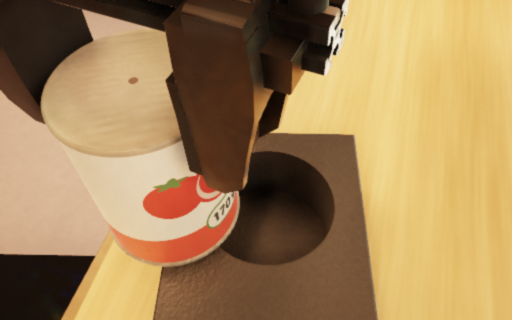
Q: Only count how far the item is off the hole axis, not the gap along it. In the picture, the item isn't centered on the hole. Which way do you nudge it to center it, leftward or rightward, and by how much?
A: Rightward, 33 mm

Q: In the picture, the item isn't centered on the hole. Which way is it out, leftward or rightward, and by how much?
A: Leftward, 33 mm
